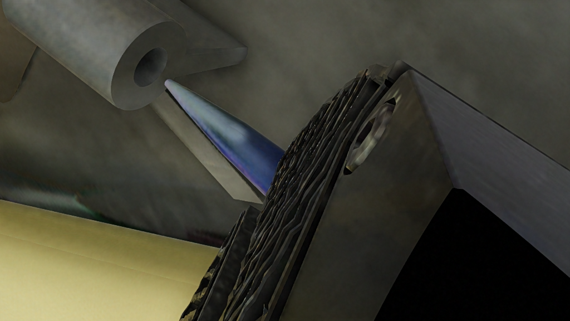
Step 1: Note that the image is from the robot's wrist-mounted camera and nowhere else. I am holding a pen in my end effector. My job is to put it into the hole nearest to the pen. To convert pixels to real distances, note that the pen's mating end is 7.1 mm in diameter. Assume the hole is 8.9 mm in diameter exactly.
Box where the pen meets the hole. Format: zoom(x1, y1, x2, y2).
zoom(50, 0, 310, 260)
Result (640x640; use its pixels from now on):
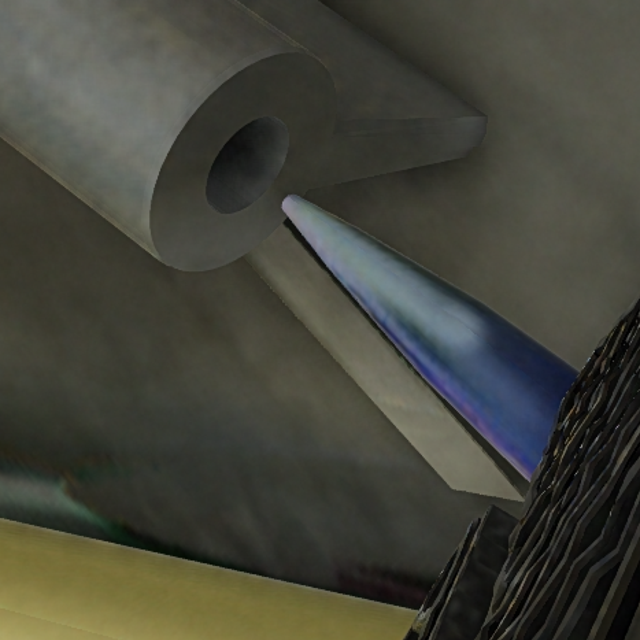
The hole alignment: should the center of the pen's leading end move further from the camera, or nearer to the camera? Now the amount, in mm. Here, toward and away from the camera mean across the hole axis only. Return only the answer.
Further, 3 mm
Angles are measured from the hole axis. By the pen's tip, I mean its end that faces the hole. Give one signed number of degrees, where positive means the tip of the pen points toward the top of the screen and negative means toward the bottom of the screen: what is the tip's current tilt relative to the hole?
3
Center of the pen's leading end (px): [287, 200]
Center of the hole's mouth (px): [248, 166]
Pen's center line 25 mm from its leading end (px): [534, 409]
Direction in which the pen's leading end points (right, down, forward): [-0.75, -0.62, 0.22]
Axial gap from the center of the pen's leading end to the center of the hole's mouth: 6 mm
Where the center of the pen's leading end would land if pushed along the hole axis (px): [226, 155]
